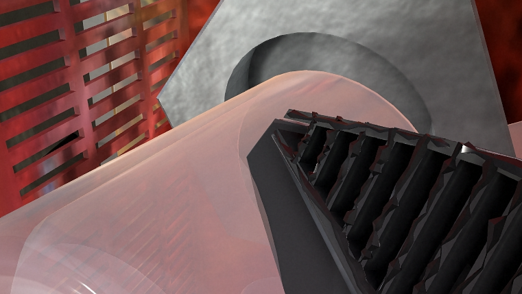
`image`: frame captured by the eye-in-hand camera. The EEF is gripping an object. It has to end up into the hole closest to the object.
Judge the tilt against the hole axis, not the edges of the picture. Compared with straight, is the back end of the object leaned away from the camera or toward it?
Toward the camera
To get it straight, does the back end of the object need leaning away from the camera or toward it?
Away from the camera
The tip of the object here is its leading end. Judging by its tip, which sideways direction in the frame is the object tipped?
Right
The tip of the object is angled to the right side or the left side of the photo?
It is angled to the right side.
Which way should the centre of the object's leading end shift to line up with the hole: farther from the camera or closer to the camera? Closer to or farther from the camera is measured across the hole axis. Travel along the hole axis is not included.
closer
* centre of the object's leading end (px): (330, 179)
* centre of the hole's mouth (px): (325, 134)
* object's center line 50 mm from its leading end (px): (240, 263)
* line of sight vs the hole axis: 27 degrees
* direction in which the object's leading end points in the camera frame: [0.47, -0.27, 0.84]
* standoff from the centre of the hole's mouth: 17 mm
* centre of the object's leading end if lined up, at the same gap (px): (316, 160)
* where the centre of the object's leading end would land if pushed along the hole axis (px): (338, 151)
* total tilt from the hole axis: 16 degrees
